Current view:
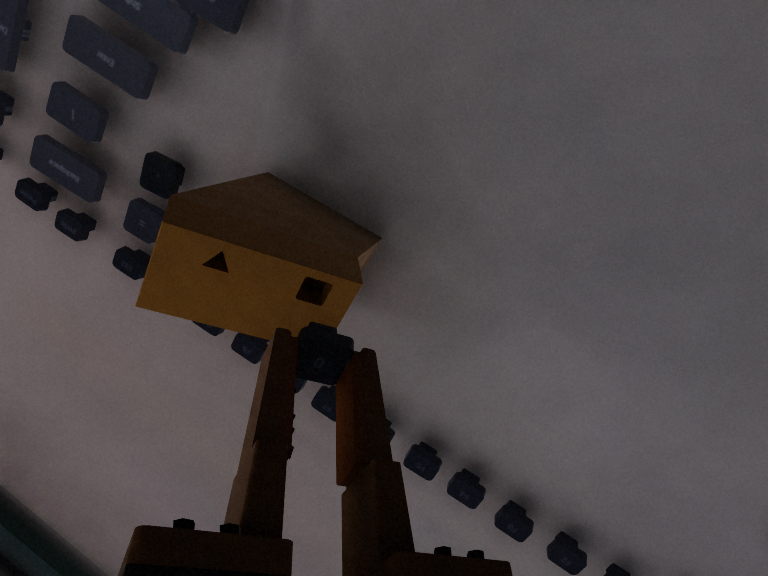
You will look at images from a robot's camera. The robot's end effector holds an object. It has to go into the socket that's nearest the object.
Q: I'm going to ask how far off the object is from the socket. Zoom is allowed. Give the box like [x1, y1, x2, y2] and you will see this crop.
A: [250, 240, 390, 380]
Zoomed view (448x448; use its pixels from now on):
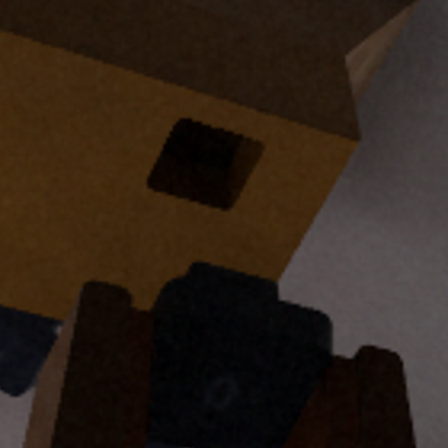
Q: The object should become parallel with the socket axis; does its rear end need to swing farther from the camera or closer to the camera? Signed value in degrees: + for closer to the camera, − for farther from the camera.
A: -2
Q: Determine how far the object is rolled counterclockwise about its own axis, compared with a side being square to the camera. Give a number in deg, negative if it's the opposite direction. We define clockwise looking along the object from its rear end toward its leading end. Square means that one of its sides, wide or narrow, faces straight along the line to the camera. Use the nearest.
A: -25
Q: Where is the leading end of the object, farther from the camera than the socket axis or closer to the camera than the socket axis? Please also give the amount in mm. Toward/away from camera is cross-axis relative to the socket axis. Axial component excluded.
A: farther, 1 mm
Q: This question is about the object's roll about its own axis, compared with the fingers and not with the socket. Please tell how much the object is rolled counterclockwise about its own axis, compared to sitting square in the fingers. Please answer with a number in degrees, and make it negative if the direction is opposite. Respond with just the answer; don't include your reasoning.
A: -2
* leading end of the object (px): [219, 305]
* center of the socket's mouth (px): [205, 165]
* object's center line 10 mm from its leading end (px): [225, 379]
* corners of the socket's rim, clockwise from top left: [179, 116], [268, 143], [230, 212], [143, 187]
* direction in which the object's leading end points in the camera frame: [-0.14, -0.58, 0.80]
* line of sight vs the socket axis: 38 deg
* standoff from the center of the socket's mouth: 20 mm
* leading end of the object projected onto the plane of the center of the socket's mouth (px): [208, 169]
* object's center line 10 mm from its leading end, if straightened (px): [226, 382]
